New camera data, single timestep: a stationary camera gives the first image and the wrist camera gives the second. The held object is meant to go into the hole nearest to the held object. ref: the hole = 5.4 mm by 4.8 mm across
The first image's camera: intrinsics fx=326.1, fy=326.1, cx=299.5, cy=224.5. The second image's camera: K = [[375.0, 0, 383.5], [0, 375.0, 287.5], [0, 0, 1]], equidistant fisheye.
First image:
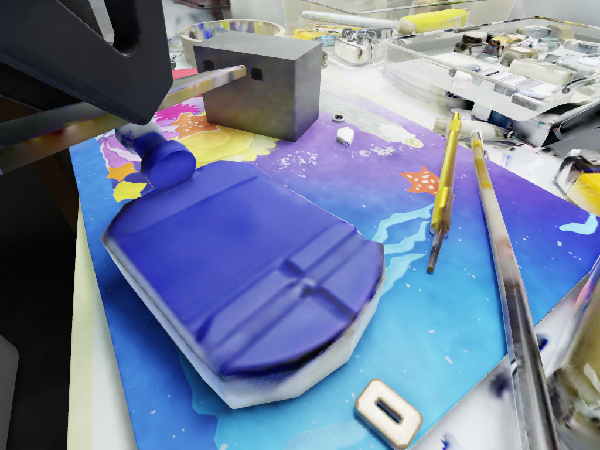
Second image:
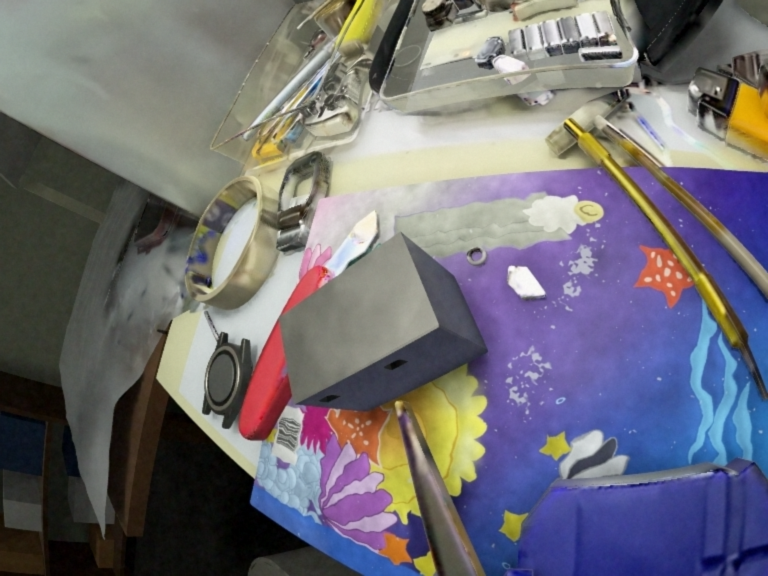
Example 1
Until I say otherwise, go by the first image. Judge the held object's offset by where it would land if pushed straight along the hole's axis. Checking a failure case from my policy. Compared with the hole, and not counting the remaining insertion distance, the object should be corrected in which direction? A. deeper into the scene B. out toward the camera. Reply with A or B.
A

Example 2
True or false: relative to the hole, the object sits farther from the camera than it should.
False

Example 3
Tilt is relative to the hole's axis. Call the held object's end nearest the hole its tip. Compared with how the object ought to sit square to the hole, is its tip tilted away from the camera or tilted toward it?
Away from the camera

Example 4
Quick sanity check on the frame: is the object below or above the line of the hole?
Above

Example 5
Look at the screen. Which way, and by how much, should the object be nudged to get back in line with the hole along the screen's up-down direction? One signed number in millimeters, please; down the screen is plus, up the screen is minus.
+3.8 mm

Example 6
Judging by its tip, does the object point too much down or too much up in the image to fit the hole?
down

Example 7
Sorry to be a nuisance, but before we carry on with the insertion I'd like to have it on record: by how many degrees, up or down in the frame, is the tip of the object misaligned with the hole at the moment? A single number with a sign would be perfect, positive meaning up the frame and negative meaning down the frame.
-5°
